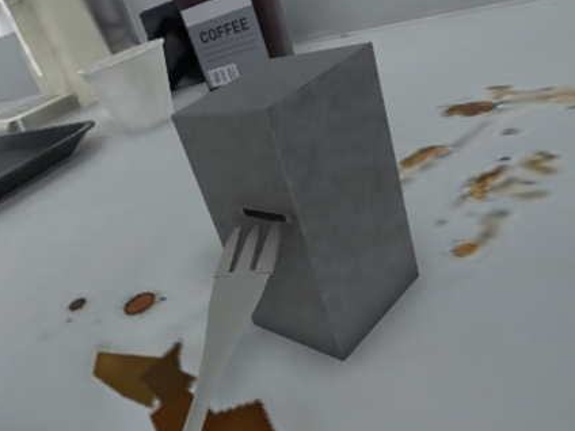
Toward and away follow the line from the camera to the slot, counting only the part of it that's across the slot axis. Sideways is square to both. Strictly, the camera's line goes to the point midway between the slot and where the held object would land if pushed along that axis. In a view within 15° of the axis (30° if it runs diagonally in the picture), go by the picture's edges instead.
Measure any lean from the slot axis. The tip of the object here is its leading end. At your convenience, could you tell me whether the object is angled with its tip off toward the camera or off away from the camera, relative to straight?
Away
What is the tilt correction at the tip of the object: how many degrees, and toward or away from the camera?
15° toward the camera
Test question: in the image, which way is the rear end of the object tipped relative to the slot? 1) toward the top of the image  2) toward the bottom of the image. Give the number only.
2
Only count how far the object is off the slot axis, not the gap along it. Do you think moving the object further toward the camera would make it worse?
Yes
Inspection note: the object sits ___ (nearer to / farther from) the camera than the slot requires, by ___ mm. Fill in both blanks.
Nearer to, 1.5 mm
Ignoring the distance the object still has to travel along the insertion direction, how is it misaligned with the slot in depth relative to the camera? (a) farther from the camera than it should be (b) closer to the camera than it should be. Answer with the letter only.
b
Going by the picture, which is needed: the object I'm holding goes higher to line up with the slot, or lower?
higher
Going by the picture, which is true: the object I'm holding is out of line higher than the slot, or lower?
lower
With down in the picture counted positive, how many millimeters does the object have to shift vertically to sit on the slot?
-1.3 mm
